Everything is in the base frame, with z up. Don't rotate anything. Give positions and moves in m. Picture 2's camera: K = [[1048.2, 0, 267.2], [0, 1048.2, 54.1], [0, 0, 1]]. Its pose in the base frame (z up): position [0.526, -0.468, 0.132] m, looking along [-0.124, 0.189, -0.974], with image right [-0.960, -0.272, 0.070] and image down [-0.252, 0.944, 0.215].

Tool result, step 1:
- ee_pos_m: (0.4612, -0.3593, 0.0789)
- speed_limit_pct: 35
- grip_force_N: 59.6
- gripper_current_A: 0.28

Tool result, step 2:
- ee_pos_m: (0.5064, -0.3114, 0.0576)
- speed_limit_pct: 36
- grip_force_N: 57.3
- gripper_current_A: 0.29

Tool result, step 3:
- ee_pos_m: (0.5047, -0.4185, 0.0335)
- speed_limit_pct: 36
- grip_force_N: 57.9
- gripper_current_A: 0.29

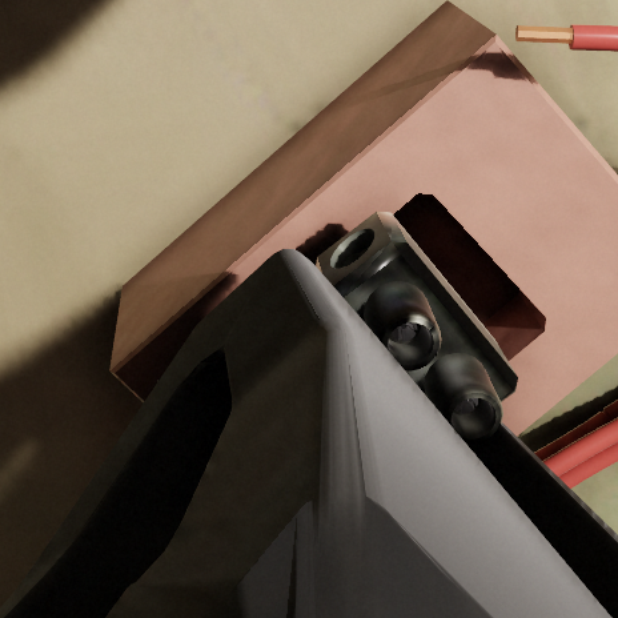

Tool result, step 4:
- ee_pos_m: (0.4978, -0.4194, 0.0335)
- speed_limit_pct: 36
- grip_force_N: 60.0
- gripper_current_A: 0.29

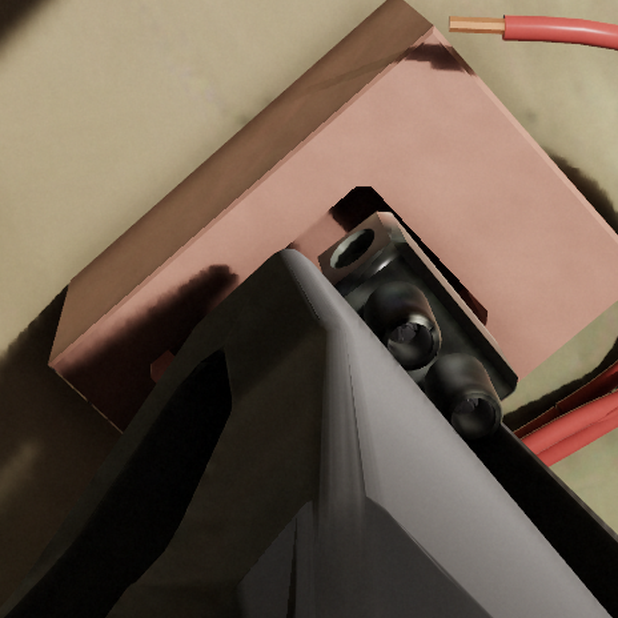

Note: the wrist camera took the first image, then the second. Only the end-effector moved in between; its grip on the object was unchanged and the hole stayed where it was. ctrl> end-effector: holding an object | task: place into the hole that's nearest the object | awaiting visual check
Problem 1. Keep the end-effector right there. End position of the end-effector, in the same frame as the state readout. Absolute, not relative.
(0.4978, -0.4194, 0.0335)
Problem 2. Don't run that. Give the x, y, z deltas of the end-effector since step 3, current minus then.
(-0.0069, -0.0009, 0.0000)
